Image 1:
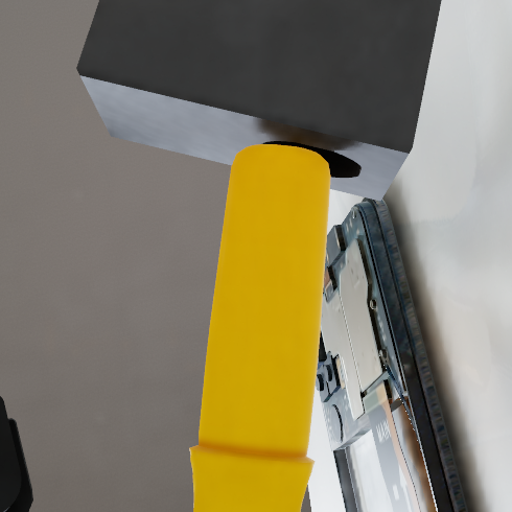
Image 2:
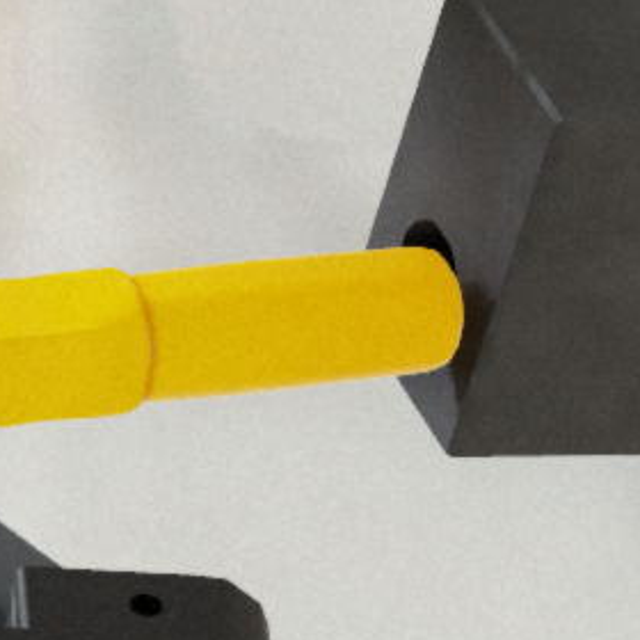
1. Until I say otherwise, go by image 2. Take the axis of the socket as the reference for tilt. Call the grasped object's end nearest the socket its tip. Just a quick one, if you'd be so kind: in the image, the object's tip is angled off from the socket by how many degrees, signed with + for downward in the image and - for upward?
-6°

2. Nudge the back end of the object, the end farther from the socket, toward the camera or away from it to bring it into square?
Toward the camera

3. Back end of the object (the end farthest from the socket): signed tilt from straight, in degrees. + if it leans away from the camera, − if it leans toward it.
6°

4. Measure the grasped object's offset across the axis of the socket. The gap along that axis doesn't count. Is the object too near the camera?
Yes

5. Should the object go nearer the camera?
No

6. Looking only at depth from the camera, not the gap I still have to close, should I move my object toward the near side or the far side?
Toward the far side.

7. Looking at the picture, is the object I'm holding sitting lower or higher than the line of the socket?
lower

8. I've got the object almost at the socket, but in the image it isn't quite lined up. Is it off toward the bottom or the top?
bottom

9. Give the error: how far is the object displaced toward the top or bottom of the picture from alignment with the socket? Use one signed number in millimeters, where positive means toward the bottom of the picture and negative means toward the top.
+1.6 mm
